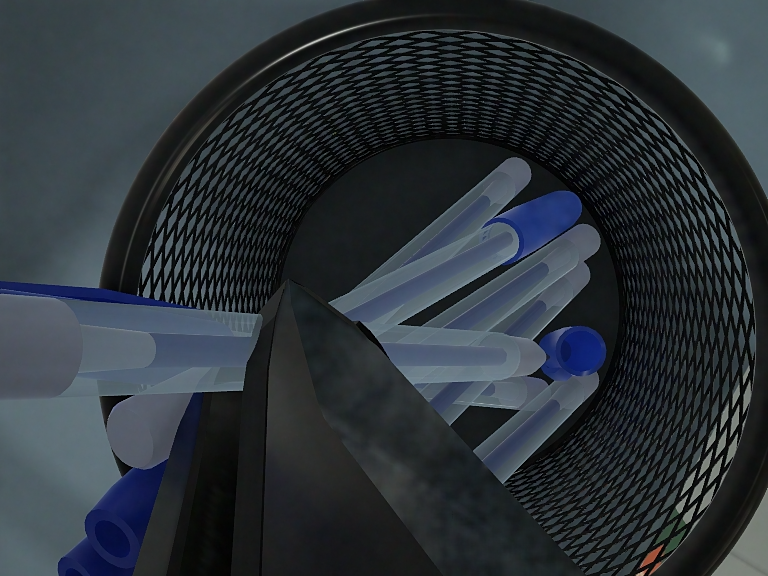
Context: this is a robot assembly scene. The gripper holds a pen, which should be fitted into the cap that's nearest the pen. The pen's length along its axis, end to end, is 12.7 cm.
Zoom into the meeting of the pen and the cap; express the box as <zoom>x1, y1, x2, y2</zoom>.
<zoom>460, 290, 640, 470</zoom>
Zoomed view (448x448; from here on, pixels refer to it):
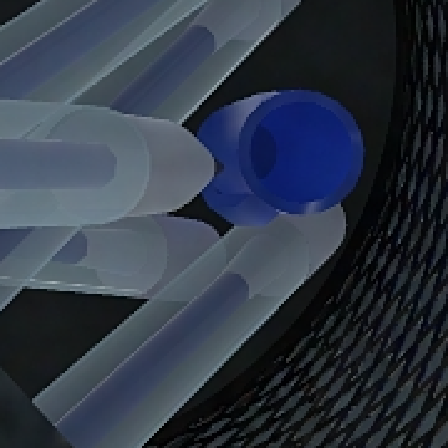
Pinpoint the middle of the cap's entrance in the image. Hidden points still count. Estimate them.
(301, 152)
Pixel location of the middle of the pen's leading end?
(220, 167)
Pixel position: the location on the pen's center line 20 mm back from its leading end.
(122, 165)
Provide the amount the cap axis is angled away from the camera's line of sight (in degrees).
8°
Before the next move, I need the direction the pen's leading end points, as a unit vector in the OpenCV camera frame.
[0.48, 0.07, 0.88]
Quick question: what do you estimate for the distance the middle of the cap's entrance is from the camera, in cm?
17.5 cm
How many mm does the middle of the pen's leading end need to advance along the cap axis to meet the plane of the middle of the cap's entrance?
Unclear when looking along the axis: roughly 0 to 8 mm. A look from the side would help.
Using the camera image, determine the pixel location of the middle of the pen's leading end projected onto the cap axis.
(306, 152)
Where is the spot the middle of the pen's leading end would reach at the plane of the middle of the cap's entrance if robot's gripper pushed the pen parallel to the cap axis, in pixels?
(216, 167)
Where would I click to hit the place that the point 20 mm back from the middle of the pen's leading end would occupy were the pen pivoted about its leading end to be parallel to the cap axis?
(255, 170)
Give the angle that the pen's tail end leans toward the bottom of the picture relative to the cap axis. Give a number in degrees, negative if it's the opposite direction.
-1
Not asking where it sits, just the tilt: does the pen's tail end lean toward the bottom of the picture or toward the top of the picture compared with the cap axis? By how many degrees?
Up, 1°
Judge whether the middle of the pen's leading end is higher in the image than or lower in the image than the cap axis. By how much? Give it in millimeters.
Lower, 1.1 mm
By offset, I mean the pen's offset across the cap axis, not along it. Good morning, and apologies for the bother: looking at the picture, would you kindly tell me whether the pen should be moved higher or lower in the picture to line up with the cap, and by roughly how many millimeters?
Higher, by 1.1 mm
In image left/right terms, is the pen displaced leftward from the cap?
Yes
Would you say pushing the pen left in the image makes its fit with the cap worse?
Yes
